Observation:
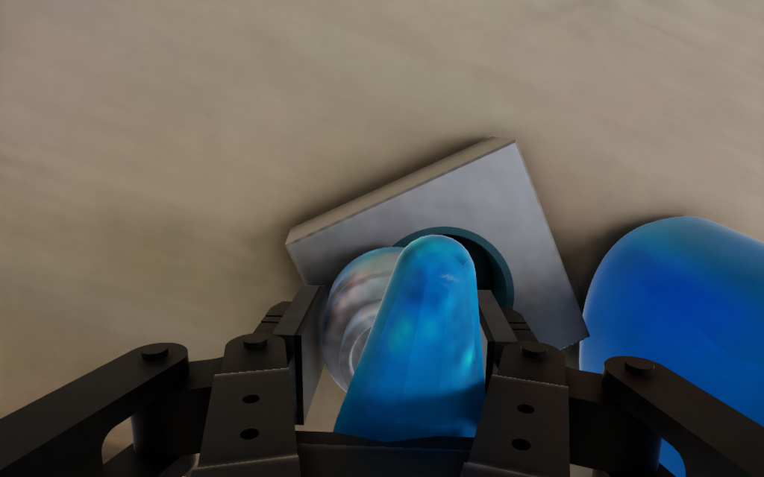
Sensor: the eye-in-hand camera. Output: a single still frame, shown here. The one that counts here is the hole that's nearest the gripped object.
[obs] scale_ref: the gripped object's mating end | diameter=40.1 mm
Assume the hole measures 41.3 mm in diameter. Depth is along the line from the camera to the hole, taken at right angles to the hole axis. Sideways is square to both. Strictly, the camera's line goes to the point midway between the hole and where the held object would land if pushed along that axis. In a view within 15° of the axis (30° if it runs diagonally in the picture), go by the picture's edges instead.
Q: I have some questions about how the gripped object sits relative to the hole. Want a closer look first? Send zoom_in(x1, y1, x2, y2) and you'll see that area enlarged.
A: zoom_in(240, 107, 610, 477)
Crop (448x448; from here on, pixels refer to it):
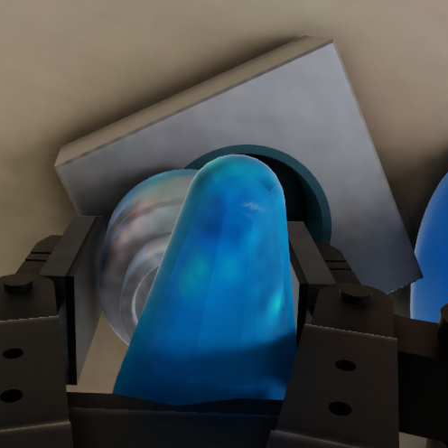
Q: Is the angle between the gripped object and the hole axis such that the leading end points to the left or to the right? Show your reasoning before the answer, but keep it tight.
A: Leading end at (187, 248)
50 mm back along its center line: (182, 358)
If it were straight, that would be at (220, 351)
The difference has a component of 37.6 px to the left
At about 5.9 px/mm, that's 37.6 / 5.9 = 6.4 mm
Its back end leans asin(6.4 / 50) = 7° that way, so its leading end points to the right
Final answer: Right
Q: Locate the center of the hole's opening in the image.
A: (242, 233)
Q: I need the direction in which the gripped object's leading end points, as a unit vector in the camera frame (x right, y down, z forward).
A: [0.04, -0.24, 0.97]
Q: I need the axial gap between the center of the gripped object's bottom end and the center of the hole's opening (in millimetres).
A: 5.0 mm
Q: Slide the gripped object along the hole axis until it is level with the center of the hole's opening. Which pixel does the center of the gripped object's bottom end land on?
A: (185, 241)
